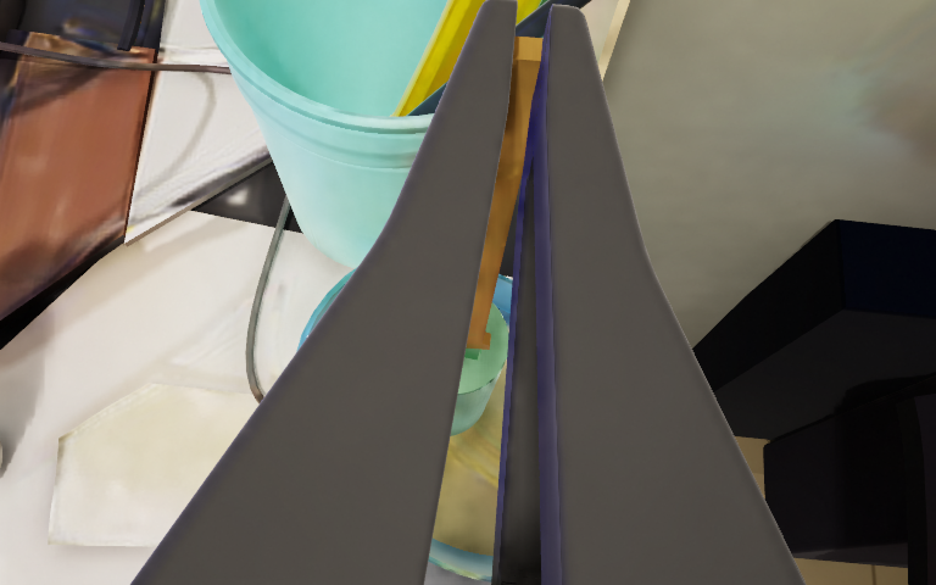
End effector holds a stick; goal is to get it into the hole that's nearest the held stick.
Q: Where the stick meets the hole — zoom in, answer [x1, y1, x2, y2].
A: [400, 240, 570, 410]
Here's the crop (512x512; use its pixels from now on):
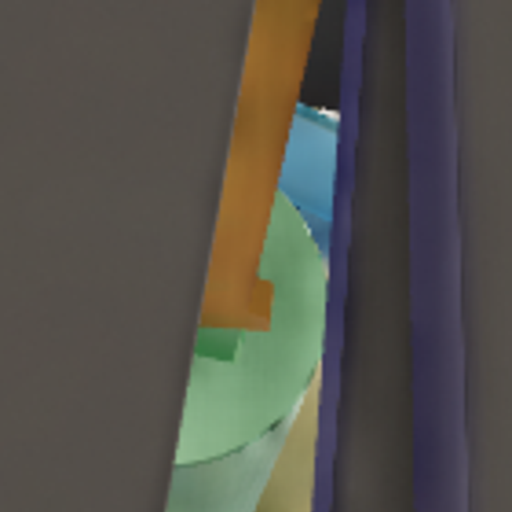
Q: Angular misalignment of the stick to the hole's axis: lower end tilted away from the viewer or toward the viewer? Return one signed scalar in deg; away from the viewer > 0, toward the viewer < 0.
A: 0.0
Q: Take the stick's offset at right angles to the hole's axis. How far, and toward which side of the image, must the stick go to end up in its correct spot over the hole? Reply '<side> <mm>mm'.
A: left 4mm
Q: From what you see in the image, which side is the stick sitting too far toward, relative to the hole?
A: The right
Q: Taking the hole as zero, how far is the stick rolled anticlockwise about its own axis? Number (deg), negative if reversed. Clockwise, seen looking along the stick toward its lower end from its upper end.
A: 8.8
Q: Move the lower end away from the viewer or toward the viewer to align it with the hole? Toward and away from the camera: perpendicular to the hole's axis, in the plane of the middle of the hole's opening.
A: Away
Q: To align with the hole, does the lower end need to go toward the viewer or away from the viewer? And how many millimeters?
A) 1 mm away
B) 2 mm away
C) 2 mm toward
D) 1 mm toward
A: B
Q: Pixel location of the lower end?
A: (208, 308)
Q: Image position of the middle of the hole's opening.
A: (159, 298)
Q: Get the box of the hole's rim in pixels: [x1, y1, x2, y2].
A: [58, 232, 259, 365]
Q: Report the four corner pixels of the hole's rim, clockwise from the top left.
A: (81, 232), (259, 273), (239, 365), (58, 323)
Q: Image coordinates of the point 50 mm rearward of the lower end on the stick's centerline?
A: (248, 69)
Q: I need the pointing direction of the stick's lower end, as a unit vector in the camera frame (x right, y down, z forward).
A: [-0.05, 0.34, 0.94]
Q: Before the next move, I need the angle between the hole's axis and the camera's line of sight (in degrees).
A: 16.7 degrees
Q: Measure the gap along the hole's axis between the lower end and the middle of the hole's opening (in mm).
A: 6 mm
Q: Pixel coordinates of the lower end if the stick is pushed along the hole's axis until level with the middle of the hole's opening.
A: (202, 330)
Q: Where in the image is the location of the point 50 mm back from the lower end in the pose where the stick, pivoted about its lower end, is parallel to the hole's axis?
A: (270, 73)
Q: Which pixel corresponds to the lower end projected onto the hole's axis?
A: (164, 276)
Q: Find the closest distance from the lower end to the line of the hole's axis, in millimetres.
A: 4 mm
